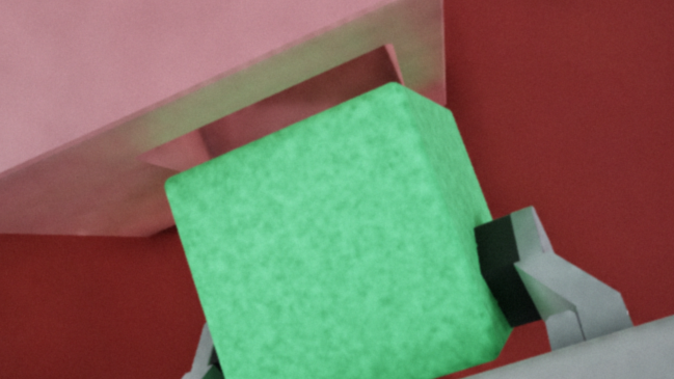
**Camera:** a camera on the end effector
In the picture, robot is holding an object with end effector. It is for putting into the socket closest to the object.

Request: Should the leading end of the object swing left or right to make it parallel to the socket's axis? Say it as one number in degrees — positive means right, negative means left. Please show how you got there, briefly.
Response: Leading end at (320, 139)
50 mm back along its center line: (391, 338)
If it were straight, that would be at (402, 333)
The difference has a component of 12.2 px left
At about 4.3 px/mm, that's 12.2 / 4.3 = 2.8 mm
Its back end leans asin(2.8 / 50) = 3° that way, so its leading end points right
So: -3
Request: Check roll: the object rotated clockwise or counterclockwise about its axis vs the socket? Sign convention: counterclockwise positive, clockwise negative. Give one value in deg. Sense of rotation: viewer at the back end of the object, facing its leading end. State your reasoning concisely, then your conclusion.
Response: Across its leading end, its midline runs from (222, 180) to (427, 94)
Matched to the socket, that would run from (213, 179) to (430, 98)
So it's rolled about 12° counterclockwise
So: 12
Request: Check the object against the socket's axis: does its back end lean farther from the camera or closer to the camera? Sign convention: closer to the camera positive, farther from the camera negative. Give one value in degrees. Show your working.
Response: If it were straight, the object would be seen about 78° from end-on
It's seen about 79° from end-on
Its back end leans 79 - 78 = 1° farther from the camera, so its leading end points closer to the camera
So: -1
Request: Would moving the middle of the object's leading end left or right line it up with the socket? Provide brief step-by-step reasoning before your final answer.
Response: Leading end at (320, 139), socket at (291, 124)
Gap along the axis ≈ 5.7 mm
Pushed straight in, it lands at (312, 118)
Its miss has a component of 21.2 px right
Scale that way ≈ 4.14 px/mm
Offset = 21.2 / 4.14 = 5.1 mm
So: Left
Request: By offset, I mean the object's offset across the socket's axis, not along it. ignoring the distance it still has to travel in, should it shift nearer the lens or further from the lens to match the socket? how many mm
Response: nearer the lens, 2.5 mm
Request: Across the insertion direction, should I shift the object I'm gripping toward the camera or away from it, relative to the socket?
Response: I should shift it toward the camera.
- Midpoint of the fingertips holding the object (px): (374, 280)
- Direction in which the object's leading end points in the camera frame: [-0.34, -0.93, 0.14]
